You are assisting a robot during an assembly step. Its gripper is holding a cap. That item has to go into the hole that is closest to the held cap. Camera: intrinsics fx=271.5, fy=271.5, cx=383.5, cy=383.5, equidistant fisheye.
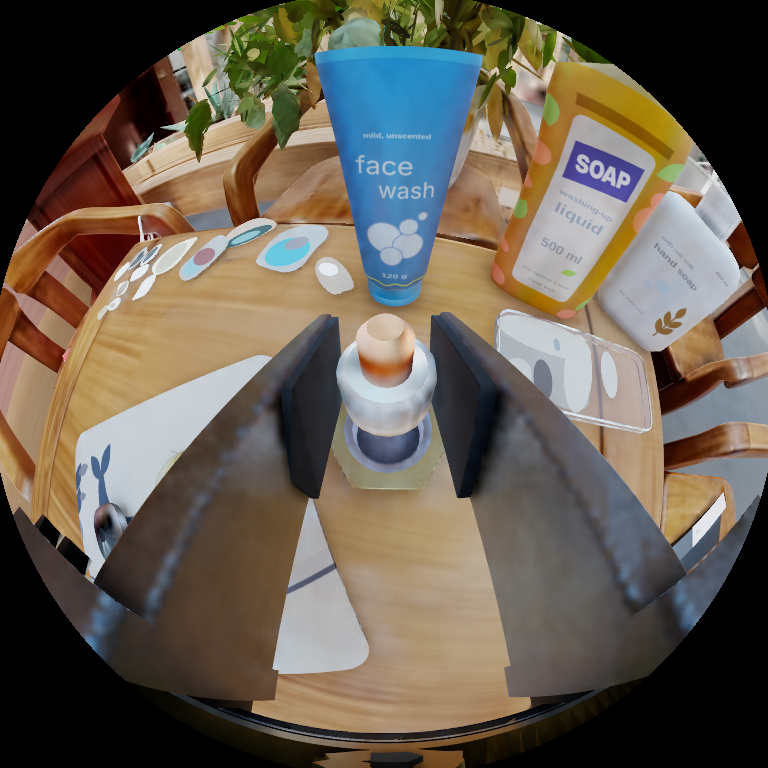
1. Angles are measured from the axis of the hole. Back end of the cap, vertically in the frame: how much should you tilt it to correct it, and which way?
9°, down
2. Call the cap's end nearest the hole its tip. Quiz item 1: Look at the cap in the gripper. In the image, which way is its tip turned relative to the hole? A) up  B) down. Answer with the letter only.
B
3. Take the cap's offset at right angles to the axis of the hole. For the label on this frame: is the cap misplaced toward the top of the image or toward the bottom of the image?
Top
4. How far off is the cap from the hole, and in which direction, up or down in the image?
5 mm up
